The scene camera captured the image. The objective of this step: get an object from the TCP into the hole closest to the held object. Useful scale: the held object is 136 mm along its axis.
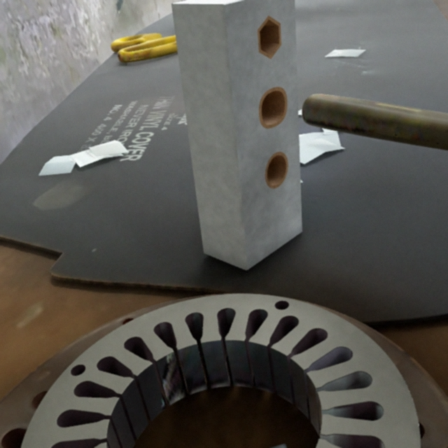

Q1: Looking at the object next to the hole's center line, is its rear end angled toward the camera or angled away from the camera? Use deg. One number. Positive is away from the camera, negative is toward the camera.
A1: 1
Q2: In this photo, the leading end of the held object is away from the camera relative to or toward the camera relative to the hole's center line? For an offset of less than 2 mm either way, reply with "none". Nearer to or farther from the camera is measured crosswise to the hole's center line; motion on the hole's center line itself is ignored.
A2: Away
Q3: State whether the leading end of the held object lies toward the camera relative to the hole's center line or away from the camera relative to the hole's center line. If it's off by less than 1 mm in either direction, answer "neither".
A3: Away
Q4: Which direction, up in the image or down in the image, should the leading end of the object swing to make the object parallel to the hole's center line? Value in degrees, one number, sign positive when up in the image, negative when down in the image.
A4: -1
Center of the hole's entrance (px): (273, 107)
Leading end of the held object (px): (308, 108)
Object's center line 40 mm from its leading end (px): (413, 126)
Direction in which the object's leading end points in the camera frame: [-0.74, -0.27, 0.62]
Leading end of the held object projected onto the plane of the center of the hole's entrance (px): (283, 104)
